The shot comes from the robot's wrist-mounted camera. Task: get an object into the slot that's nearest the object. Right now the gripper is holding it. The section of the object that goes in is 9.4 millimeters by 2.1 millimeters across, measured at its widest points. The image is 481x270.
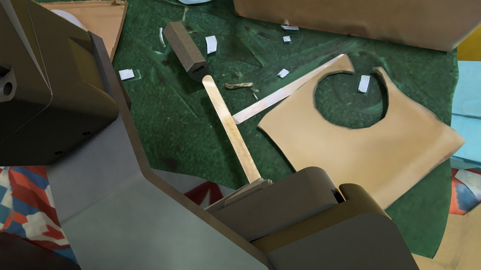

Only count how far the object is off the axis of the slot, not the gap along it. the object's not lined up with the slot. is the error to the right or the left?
to the right

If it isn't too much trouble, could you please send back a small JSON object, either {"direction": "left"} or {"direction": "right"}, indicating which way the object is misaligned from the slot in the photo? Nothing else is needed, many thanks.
{"direction": "right"}

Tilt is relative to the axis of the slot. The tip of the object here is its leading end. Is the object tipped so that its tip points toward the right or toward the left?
Its tip points toward the right.

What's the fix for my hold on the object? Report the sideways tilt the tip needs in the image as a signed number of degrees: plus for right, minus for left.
-6°

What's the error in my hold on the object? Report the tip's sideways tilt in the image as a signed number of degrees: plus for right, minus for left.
6°
